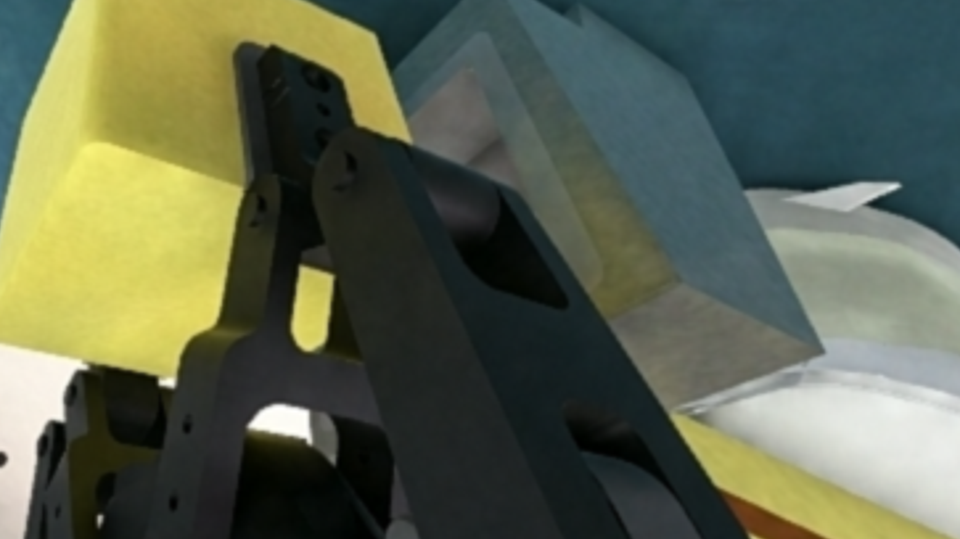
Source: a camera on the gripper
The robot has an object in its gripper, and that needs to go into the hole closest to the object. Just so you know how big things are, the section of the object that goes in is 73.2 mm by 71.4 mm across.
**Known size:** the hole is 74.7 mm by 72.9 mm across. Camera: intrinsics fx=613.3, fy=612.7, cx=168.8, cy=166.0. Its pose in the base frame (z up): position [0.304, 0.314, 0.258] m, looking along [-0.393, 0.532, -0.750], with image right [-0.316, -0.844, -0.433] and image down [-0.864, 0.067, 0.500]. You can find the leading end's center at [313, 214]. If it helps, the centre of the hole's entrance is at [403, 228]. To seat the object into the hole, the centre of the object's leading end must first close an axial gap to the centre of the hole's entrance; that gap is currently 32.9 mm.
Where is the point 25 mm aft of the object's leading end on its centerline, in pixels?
[231, 185]
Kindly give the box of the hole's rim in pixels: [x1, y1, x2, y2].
[313, 62, 564, 397]
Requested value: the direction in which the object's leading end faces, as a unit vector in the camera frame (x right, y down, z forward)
[0.89, 0.31, 0.34]
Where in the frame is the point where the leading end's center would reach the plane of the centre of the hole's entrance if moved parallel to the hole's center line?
[412, 257]
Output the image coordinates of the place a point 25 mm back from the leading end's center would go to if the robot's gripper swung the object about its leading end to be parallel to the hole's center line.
[230, 179]
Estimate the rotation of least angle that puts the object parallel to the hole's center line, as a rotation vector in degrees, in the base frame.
[-4, 4, 0]
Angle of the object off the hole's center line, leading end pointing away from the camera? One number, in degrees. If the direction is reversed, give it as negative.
+4.3
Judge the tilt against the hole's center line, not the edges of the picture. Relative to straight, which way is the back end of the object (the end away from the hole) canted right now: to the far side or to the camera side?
Camera side
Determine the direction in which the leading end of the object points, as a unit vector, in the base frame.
[-0.68, -0.55, -0.48]
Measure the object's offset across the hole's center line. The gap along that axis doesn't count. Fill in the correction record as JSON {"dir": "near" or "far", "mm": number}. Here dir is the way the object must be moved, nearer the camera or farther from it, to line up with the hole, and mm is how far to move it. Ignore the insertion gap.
{"dir": "far", "mm": 8.8}
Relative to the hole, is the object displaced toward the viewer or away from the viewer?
Toward the viewer
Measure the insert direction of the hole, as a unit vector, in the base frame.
[-0.71, -0.58, -0.40]
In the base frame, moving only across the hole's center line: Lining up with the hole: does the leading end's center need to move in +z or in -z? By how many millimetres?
10.0 mm -z
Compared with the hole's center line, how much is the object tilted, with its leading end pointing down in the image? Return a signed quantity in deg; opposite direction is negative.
-3.1
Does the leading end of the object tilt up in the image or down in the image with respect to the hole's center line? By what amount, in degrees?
3.1° up
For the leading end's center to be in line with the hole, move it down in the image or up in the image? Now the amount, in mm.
6.5 mm up
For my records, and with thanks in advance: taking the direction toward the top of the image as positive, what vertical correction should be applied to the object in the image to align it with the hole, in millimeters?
+6.5 mm
